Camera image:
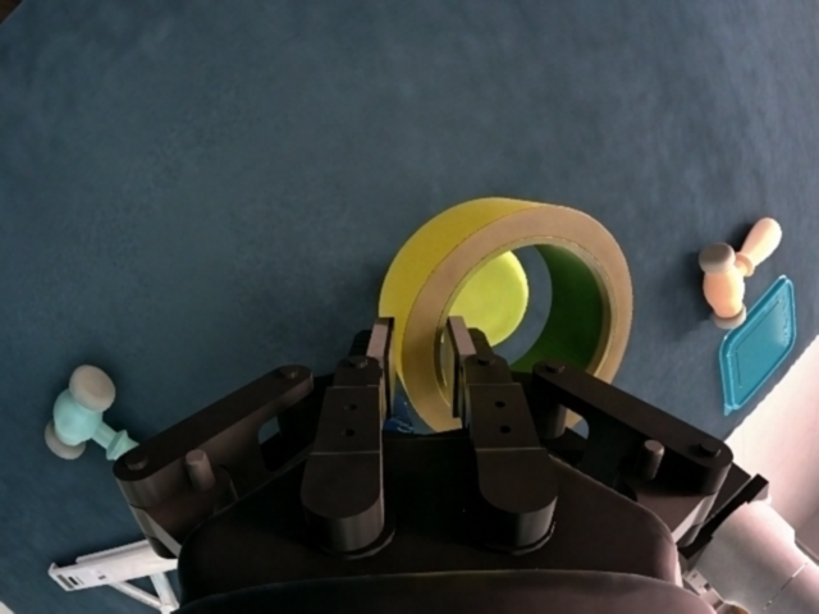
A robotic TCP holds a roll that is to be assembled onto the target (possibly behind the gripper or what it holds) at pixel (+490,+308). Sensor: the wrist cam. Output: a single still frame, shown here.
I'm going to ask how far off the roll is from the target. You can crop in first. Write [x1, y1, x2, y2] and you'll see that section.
[270, 90, 600, 420]
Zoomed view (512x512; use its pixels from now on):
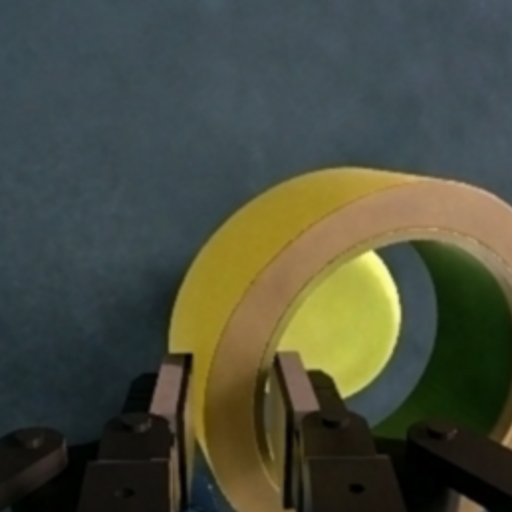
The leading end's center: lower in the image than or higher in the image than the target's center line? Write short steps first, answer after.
Leading end at [334, 333], target at [342, 339]
Gap along the axis ≈ 3.5 mm
Pushed straight on, it lands at [330, 330]
Its miss has a component of 9.7 px up in the image
Scale that way ≈ 3.02 px/mm
Offset = 9.7 / 3.02 = 3.2 mm
Answer: Higher
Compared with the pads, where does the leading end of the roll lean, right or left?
Left
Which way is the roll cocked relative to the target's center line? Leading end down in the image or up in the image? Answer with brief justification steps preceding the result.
Leading end at [334, 333]
30 mm back along its center line: [376, 364]
If it were straight, that would be at [372, 362]
The difference has a component of 3.0 px down in the image
At about 3.51 px/mm, that's 3.0 / 3.51 = 0.9 mm
Its rear end leans asin(0.9 / 30) = 2° that way, so its leading end points up in the image
Answer: Up
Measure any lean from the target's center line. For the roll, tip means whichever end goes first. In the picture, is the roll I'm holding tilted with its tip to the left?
Yes
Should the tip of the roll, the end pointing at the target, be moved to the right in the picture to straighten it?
Yes
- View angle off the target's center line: 27°
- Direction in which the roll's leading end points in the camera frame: [-0.22, -0.29, 0.93]
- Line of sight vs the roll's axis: 29°
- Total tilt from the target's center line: 3°
